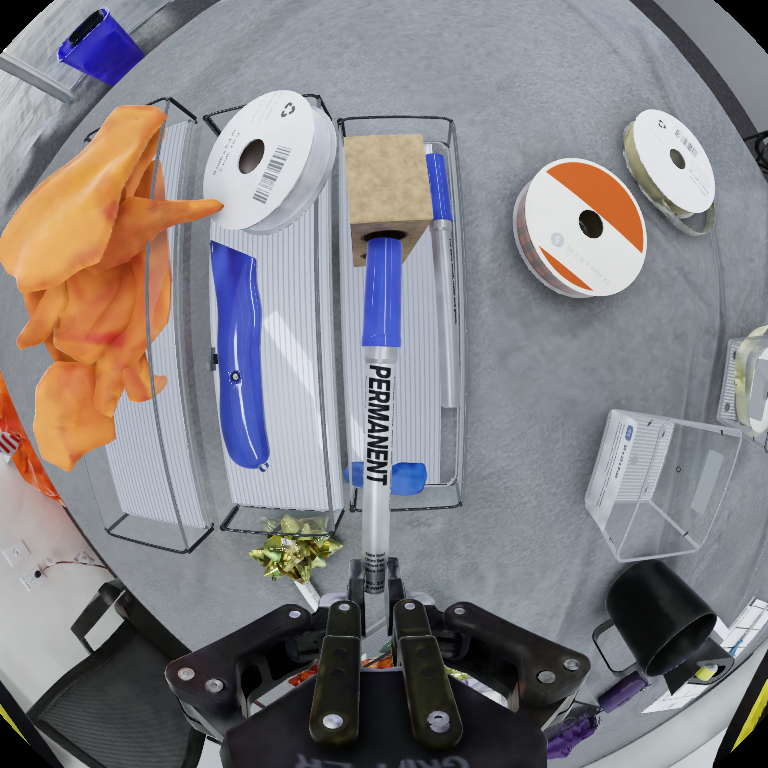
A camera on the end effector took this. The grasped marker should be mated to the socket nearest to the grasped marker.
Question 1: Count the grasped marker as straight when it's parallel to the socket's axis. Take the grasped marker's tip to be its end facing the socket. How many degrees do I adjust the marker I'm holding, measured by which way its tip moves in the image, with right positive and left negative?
-6.7°

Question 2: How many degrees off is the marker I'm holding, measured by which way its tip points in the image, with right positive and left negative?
6.7°

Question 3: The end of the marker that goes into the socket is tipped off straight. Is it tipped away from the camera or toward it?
away

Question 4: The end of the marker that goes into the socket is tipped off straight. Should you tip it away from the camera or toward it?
toward

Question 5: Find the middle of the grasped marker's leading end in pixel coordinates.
(384, 242)

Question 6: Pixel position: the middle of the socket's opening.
(384, 236)

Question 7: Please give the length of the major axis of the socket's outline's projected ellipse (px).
43

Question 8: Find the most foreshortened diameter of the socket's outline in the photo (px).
11

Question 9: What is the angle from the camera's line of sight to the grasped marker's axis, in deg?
69.7

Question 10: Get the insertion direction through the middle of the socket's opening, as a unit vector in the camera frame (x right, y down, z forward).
[-0.09, -0.98, -0.16]

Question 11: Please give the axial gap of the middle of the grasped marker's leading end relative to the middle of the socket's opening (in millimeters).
3.0

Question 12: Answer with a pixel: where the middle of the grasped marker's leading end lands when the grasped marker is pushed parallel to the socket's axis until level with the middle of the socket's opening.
(384, 236)

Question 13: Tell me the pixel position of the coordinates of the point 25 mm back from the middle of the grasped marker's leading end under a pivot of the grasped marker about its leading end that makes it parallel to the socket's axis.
(389, 297)
